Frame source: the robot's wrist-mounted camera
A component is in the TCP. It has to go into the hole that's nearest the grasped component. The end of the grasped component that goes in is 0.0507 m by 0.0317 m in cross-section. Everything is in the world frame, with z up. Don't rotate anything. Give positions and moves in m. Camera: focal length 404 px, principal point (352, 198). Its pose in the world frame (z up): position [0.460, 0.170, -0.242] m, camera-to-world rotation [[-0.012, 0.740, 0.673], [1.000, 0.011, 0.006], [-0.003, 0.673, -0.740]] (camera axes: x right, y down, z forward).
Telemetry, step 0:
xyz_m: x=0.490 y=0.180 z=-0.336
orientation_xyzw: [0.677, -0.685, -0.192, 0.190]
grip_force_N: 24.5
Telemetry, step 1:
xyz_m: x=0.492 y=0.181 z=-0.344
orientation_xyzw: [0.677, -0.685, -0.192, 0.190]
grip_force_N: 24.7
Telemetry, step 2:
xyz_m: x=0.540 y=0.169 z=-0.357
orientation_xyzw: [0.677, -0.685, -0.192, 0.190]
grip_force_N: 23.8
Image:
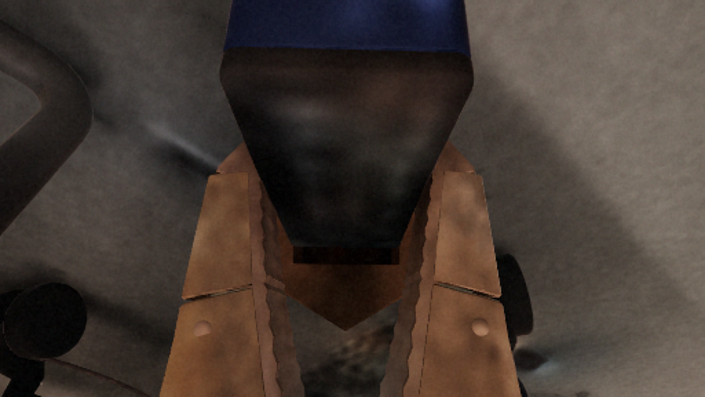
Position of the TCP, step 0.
x=0.490 y=0.180 z=-0.336
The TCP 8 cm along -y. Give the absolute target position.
x=0.540 y=0.089 z=-0.357
